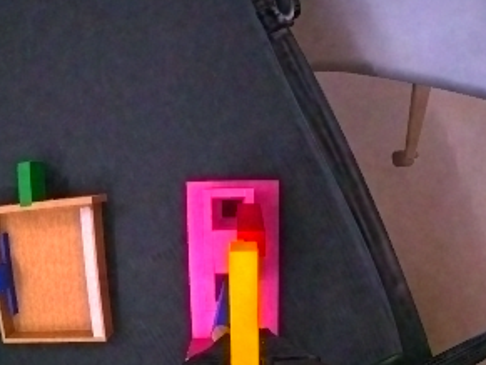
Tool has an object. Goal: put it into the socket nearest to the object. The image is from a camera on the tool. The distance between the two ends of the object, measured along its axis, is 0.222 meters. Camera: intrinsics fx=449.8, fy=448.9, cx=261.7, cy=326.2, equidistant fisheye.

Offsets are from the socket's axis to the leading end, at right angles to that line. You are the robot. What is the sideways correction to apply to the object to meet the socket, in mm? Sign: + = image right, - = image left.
-13.3 mm

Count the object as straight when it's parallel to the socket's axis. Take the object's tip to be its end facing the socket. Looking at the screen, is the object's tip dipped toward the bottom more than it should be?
No

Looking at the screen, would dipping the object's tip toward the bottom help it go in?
Yes
